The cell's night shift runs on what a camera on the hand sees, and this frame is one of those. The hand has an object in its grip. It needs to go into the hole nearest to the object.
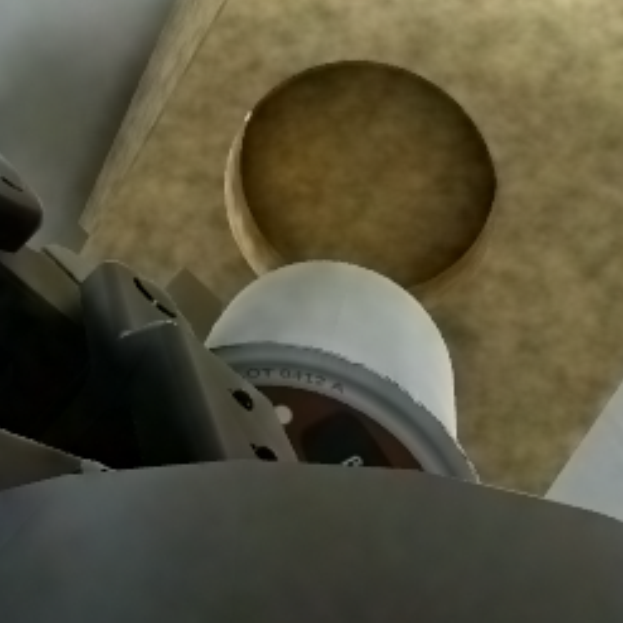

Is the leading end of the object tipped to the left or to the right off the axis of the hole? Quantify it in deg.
Right, 1°
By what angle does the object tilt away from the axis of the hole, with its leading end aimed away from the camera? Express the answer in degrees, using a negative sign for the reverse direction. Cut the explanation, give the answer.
-1
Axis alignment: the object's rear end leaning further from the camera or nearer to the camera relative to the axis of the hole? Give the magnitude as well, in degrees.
Further, 1°
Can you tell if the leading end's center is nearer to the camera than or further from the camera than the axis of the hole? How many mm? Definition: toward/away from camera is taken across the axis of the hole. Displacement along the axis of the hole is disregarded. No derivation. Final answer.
Further, 22 mm
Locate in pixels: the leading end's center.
(329, 375)
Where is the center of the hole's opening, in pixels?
(359, 194)
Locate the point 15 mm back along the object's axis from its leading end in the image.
(315, 424)
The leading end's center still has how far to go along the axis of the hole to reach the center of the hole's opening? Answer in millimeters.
20 mm
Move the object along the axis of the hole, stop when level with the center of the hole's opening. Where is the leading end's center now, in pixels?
(343, 321)
